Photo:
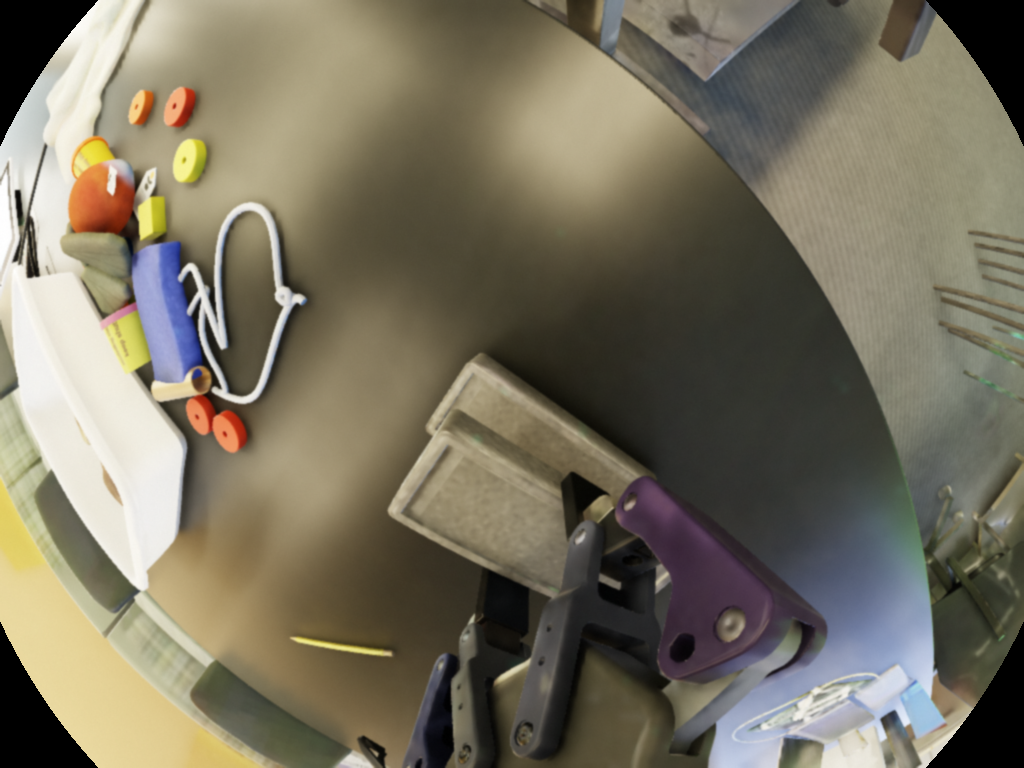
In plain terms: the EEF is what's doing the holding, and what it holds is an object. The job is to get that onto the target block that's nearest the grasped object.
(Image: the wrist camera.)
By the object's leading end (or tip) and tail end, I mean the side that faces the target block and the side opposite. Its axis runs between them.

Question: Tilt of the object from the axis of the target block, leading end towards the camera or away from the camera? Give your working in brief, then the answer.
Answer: Leading end at (543, 513)
20 mm back along its center line: (545, 541)
If it were straight, that would be at (539, 541)
The difference has a component of 1.1 px towards the camera
At about 1.67 px/mm, that's 1.1 / 1.67 = 0.7 mm
Its tail end leans asin(0.7 / 20) = 2° that way, so its leading end points away from the camera
Answer: away

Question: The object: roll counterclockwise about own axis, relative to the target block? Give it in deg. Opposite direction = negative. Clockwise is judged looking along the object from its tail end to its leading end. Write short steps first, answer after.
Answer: Across its leading end, its midline runs from (428, 446) to (636, 560)
Matched to the target block, that would run from (428, 446) to (636, 560)
So it's rolled about 0°
Answer: 0

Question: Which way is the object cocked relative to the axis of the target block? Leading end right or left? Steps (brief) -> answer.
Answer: Leading end at (543, 513)
20 mm back along its center line: (545, 541)
If it were straight, that would be at (539, 541)
The difference has a component of 6.1 px right
At about 2.34 px/mm, that's 6.1 / 2.34 = 2.6 mm
Its tail end leans asin(2.6 / 20) = 7° that way, so its leading end points left
Answer: left

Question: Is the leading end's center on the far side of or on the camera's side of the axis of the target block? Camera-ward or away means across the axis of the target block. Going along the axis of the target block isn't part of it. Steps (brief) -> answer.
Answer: Leading end at (543, 513), target block at (547, 467)
Gap along the axis ≈ 25.1 mm
Pushed straight on, it lands at (548, 483)
Its miss has a component of 15.8 px away from the camera
Scale that way ≈ 1.6 px/mm
Offset = 15.8 / 1.6 = 9.9 mm
Answer: far side
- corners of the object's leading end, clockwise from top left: (455, 405), (666, 532), (607, 585), (405, 481)
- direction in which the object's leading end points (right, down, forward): [0.02, -0.32, 0.95]
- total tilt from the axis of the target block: 8°
